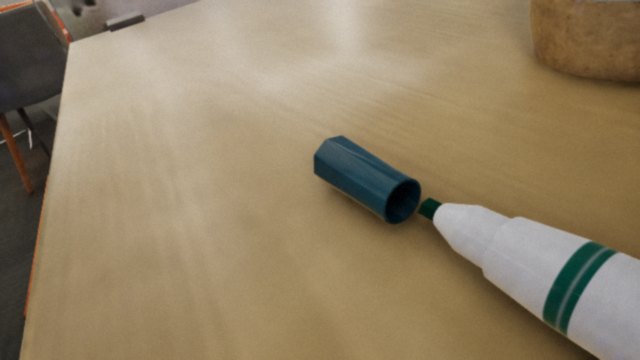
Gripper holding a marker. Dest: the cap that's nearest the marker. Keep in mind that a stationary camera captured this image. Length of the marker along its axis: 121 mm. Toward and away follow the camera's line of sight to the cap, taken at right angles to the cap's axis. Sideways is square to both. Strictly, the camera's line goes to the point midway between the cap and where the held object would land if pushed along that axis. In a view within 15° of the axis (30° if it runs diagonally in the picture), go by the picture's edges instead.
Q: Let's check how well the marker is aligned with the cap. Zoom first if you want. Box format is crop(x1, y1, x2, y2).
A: crop(320, 130, 500, 310)
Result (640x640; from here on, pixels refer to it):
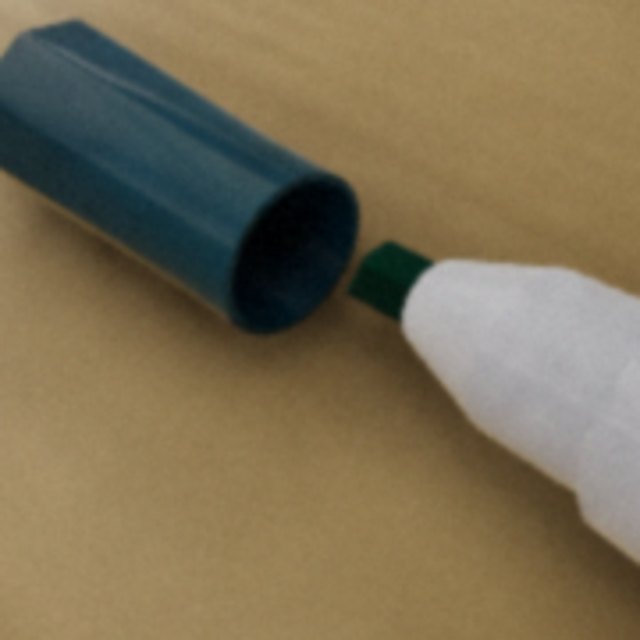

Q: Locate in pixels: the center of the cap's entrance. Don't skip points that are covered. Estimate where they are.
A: x=294, y=256

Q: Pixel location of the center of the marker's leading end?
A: x=354, y=268

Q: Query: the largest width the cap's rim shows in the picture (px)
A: 165 px

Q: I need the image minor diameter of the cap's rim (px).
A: 98 px

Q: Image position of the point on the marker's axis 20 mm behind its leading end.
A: x=590, y=395

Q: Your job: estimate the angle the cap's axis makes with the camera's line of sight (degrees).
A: 54.5°

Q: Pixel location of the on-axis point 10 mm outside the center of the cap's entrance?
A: x=390, y=316

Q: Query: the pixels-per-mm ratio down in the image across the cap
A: 12.7

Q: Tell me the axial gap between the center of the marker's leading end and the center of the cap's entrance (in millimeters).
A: 6.2 mm

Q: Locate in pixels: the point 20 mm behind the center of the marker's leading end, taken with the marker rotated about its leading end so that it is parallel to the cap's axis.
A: x=588, y=410

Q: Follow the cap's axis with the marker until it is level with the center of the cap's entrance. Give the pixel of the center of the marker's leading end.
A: x=296, y=233

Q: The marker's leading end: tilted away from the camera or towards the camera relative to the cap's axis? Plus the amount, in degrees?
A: Away, 2.3°

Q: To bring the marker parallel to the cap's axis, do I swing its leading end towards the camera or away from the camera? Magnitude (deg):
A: Towards, 2.3°

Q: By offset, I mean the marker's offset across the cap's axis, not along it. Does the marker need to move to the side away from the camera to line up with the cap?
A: Yes

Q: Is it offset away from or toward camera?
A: Toward

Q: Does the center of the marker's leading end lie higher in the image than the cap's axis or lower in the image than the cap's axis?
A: Higher

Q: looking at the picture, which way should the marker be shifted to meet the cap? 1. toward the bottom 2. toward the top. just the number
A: 1

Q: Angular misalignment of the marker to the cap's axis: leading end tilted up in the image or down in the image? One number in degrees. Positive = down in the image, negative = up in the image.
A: 2.4

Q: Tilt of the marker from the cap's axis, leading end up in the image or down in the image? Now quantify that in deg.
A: Down, 2.4°
